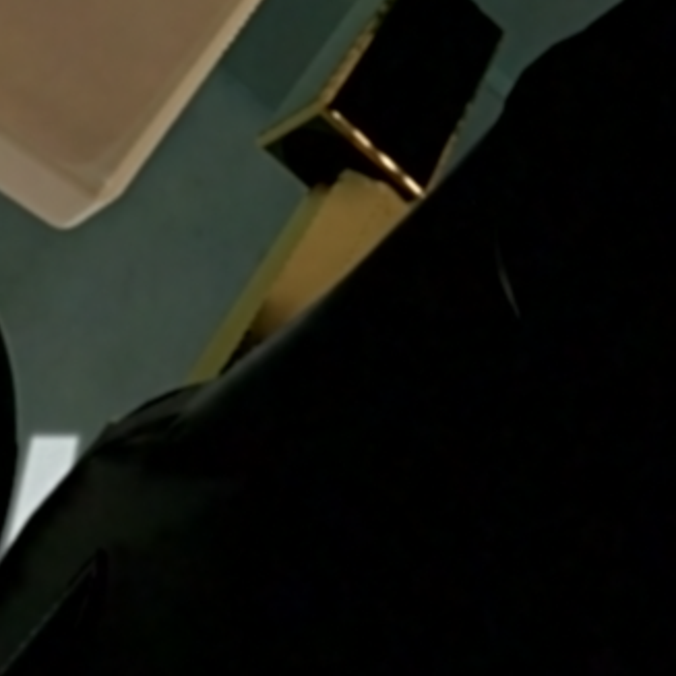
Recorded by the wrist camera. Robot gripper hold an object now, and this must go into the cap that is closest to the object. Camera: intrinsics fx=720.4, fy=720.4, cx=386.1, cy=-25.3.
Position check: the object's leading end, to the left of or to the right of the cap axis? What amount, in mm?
right, 7 mm
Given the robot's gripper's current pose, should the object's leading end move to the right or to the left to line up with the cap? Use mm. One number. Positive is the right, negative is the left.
-7
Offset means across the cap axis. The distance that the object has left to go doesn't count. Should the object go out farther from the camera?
Yes
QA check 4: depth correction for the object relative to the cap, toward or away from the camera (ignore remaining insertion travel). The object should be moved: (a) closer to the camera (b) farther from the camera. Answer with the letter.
b
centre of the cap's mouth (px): [335, 172]
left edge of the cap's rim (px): [283, 140]
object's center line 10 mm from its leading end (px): [334, 268]
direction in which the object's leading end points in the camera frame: [0.43, -0.57, 0.70]
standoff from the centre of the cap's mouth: 4 mm
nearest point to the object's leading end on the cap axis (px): [321, 194]
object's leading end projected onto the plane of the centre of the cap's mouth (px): [380, 186]
